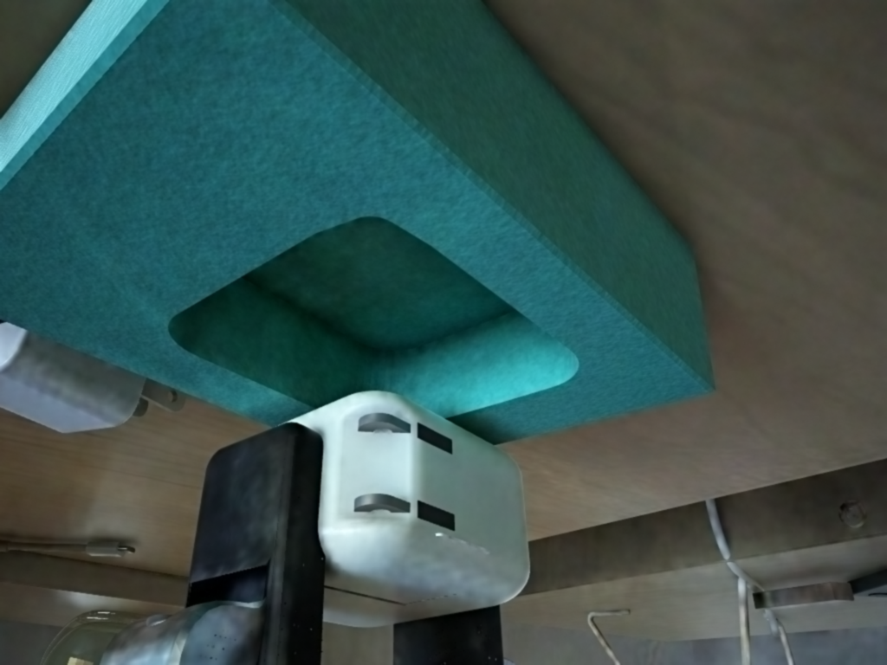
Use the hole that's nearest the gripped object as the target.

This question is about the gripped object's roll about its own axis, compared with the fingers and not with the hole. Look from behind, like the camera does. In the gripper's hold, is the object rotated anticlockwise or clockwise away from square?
It's rotated anticlockwise by 3 degrees.
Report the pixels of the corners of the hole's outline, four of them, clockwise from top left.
x=144, y=333, x=370, y=200, x=602, y=373, x=380, y=437
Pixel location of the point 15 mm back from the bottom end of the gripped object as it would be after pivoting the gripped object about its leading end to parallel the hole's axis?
x=364, y=525
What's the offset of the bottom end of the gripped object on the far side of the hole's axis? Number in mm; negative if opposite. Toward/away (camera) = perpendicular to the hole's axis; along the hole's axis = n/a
33.9
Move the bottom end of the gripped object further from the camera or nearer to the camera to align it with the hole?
Nearer
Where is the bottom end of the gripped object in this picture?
x=373, y=447
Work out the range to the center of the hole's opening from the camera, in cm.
10.3 cm
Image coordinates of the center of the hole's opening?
x=376, y=353
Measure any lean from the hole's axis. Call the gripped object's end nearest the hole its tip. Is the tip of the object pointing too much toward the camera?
No
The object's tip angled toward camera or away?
away
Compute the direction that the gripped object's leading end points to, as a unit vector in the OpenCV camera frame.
[-0.02, -0.84, 0.55]
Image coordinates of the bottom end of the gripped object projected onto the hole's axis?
x=375, y=368
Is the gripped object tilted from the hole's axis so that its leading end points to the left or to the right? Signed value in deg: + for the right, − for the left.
-4
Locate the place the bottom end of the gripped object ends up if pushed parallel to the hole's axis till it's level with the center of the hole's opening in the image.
x=375, y=434
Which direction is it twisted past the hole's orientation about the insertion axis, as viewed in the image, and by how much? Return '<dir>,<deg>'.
clockwise,3
